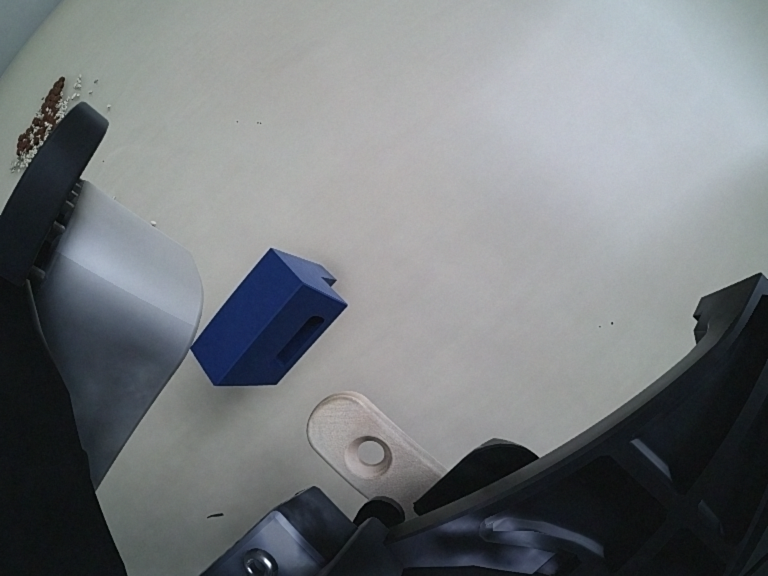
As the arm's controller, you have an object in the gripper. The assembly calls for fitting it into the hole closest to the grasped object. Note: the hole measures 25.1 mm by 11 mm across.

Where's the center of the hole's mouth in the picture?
(296, 343)

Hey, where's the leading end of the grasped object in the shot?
(319, 403)

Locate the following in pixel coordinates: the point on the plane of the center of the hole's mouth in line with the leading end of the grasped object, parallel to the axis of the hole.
(280, 357)

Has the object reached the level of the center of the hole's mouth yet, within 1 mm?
No

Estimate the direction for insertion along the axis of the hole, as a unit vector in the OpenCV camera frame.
[-0.69, -0.64, 0.34]

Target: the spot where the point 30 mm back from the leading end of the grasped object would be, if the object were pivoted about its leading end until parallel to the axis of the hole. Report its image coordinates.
(382, 471)

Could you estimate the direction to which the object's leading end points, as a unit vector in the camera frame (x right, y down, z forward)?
[-0.72, -0.67, 0.17]

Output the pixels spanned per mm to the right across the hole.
2.9

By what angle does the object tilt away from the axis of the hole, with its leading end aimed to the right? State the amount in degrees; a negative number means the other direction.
-3

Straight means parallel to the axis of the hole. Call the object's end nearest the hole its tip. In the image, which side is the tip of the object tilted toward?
Left

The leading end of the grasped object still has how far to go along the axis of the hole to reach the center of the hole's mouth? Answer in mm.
21 mm

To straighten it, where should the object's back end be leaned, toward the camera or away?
It should be leaned toward the camera.

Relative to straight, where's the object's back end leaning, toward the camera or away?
It's leaning away from the camera.
